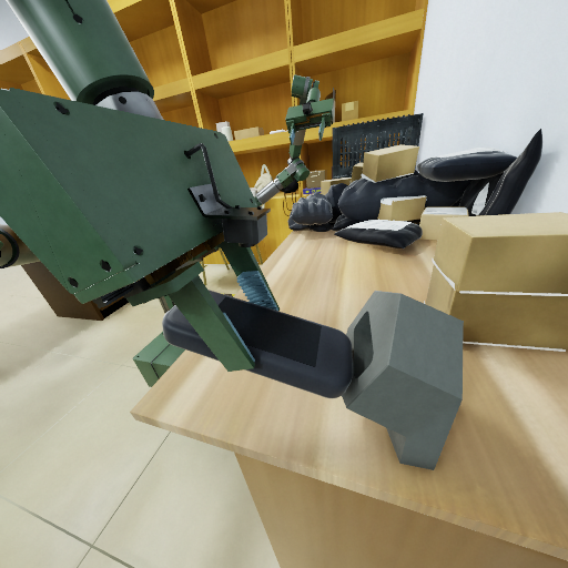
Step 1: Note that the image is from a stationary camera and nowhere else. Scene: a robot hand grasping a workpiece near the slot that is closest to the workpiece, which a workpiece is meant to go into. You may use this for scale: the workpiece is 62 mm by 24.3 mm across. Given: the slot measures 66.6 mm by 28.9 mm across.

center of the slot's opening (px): (362, 341)
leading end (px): (349, 365)
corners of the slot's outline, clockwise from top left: (368, 308), (374, 360), (354, 382), (353, 328)
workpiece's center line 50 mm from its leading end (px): (292, 347)
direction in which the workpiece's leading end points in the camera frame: [0.95, 0.28, -0.11]
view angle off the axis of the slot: 70 degrees
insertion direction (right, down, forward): [0.91, 0.41, -0.05]
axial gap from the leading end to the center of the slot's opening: 4 mm
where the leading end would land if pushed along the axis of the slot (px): (353, 367)
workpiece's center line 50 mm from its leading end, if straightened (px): (295, 340)

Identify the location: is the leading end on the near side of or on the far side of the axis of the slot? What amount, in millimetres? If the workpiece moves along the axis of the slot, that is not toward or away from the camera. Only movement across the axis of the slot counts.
Can't tell exactly from this view: somewhere between 10 mm to the near side and 1 mm to the far side. I'd look again from closer, or from another side.

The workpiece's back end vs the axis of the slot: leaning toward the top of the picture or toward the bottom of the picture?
down

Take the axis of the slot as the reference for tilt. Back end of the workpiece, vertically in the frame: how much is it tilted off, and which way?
8°, down

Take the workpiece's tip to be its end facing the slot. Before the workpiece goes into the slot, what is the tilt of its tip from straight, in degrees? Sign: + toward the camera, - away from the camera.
+5°

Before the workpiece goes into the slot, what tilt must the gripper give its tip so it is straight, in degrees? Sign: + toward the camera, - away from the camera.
-5°

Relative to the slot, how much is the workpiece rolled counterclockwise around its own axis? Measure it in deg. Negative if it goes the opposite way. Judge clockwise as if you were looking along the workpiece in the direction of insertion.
0
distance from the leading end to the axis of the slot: 23 mm
